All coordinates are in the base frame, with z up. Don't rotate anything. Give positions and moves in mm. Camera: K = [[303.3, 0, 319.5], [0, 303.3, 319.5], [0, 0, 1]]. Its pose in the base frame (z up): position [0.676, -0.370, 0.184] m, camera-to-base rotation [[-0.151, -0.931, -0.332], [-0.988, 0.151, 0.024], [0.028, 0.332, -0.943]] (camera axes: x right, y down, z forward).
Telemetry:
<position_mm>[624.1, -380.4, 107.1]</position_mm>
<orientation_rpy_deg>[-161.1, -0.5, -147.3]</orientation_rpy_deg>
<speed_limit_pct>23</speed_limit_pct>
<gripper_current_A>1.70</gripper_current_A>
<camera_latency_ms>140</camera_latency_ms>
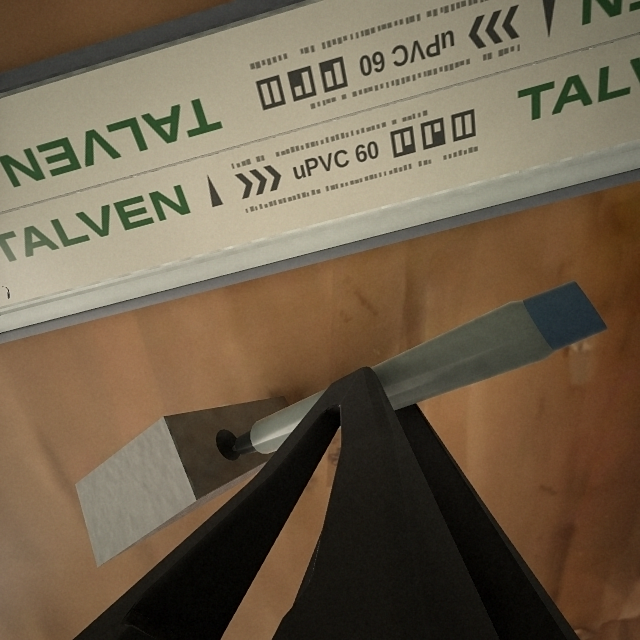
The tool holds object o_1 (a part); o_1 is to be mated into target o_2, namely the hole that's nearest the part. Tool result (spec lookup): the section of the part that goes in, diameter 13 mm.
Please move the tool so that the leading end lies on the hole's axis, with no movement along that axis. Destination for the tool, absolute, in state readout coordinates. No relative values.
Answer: [626.1, -379.3, 105.5]

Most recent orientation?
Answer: [-161.1, -0.5, -147.3]
